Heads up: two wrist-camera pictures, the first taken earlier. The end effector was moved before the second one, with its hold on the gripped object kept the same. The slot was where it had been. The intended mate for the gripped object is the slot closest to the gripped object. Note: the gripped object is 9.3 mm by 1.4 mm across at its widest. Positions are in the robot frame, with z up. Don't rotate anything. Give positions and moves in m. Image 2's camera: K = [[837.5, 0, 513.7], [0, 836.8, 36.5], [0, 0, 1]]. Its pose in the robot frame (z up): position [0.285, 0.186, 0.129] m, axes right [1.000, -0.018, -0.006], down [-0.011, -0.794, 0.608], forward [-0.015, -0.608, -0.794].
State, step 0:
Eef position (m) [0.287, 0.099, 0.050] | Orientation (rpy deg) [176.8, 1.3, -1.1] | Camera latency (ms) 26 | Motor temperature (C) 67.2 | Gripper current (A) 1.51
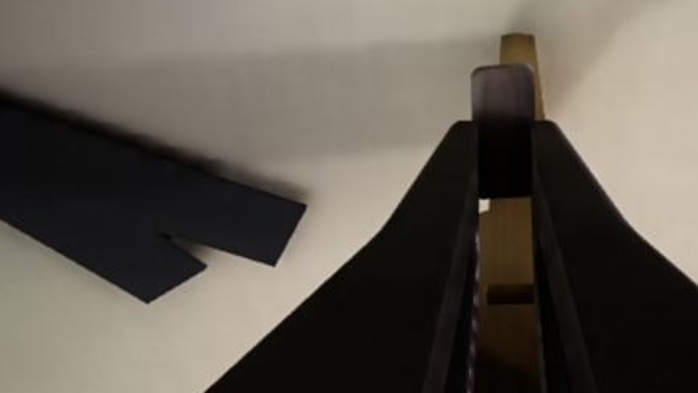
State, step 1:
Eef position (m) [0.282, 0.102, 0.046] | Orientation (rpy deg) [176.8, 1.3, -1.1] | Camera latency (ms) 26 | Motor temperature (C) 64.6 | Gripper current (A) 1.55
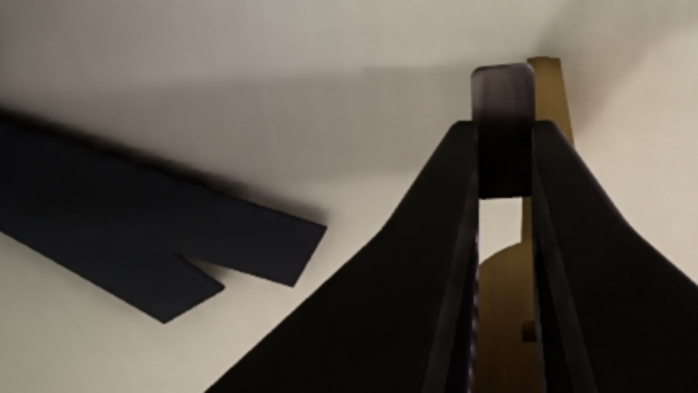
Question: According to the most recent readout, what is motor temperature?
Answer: 64.6 C
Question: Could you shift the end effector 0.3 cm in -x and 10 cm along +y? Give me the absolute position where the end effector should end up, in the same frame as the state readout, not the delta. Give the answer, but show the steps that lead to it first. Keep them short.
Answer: Now at [0.282, 0.102, 0.046]
Move by [-0.003, 0.100, 0.000]
x: 0.282 - 0.003 = 0.279
y: 0.102 + 0.100 = 0.202
z: 0.046 + 0.000 = 0.046
Answer: [0.279, 0.202, 0.046]
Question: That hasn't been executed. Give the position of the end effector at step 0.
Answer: [0.287, 0.099, 0.050]
